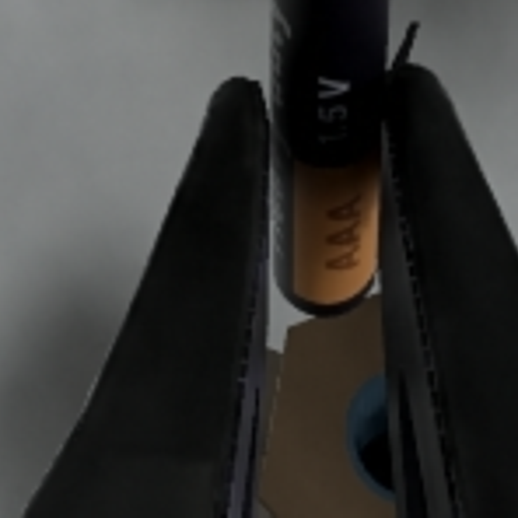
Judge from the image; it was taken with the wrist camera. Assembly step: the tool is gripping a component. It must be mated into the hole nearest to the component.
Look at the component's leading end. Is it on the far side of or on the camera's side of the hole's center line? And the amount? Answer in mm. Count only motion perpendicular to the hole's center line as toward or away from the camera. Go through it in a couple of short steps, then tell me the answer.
Leading end at [324, 271], hole at [401, 434]
Gap along the axis ≈ 34.7 mm
Pushed straight in, it lands at [322, 468]
Its miss has a component of 44.2 px towards the camera
Scale that way ≈ 10.93 px/mm
Offset = 44.2 / 10.93 = 4.0 mm
=> camera's side, 4.0 mm

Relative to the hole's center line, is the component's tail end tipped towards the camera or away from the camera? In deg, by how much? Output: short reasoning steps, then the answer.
Leading end at [324, 271]
30 mm back along its center line: [328, 42]
If it were straight, that would be at [326, 51]
The difference has a component of 9.3 px away from the camera
At about 10.18 px/mm, that's 9.3 / 10.18 = 0.9 mm
Its tail end leans asin(0.9 / 30) = 2° that way, so its leading end points towards the camera
=> away, 2 degrees

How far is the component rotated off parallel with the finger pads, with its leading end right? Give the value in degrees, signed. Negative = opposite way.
0

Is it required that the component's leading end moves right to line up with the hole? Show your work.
Leading end at [324, 271], hole at [401, 434]
Gap along the axis ≈ 34.7 mm
Pushed straight in, it lands at [322, 468]
Its miss has a component of 78.2 px left
Scale that way ≈ 9.09 px/mm
Offset = 78.2 / 9.09 = 8.6 mm
=> yes

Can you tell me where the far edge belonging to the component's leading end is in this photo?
[327, 220]

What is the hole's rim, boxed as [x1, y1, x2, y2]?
[353, 379, 449, 493]

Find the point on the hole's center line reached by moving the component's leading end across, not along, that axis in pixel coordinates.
[413, 237]
